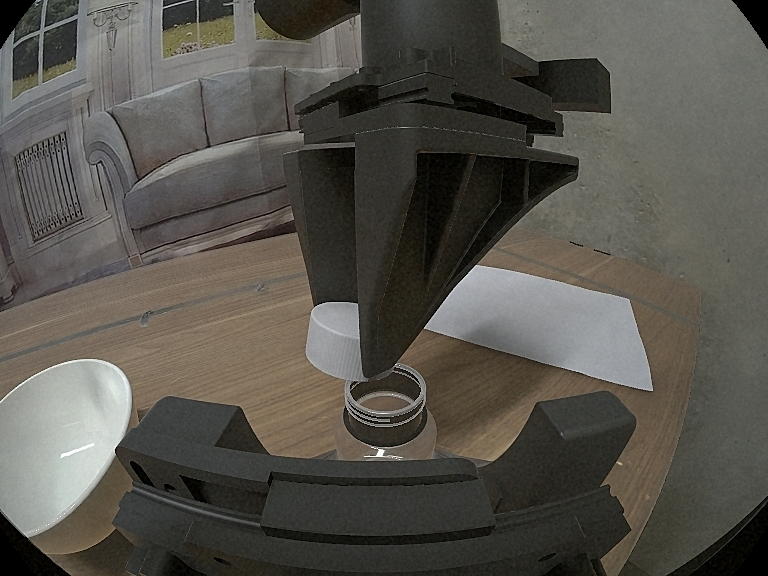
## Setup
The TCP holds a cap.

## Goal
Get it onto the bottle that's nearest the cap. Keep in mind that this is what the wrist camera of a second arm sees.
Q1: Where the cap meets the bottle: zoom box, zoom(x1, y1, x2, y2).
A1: zoom(210, 200, 470, 460)
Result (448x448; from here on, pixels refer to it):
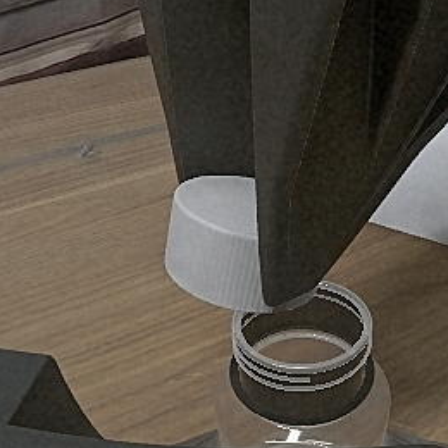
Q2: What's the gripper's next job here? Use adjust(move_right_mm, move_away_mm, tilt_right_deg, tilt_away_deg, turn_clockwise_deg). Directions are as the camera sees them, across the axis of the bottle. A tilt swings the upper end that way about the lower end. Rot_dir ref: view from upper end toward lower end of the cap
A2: adjust(13.9, -9.0, -13, -8, 0)
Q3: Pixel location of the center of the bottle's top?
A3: (302, 318)
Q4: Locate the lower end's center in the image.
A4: (240, 274)
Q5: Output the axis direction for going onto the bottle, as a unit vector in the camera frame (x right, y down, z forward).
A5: [0.01, 0.91, 0.40]
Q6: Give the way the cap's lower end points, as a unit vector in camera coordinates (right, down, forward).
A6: [-0.21, 0.94, 0.25]
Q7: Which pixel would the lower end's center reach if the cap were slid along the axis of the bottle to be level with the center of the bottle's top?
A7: (242, 297)
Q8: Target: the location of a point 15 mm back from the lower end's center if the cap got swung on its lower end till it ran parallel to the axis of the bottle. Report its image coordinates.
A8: (236, 220)
